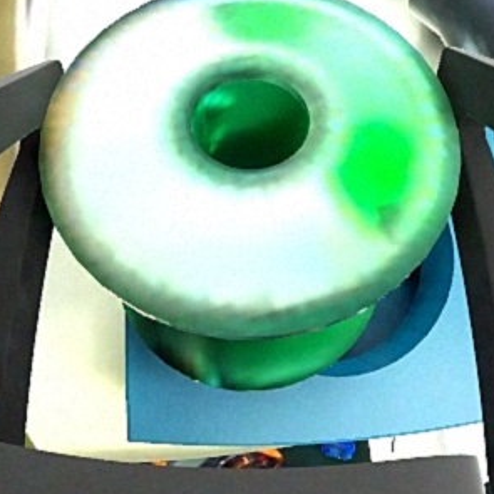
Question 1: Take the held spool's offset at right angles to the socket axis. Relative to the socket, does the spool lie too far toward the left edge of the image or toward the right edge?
It lies too far toward the left edge.

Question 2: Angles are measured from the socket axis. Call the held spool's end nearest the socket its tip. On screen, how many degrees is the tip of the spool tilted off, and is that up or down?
16°, down

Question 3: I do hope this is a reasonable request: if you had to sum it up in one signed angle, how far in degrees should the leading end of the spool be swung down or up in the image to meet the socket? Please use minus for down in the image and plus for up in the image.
+16°

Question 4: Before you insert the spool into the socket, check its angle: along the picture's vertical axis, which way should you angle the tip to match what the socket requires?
Up

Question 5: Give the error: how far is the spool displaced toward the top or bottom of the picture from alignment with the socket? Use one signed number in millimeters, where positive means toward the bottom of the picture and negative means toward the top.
+0.9 mm

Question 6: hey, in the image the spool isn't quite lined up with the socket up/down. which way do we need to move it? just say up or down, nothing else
up
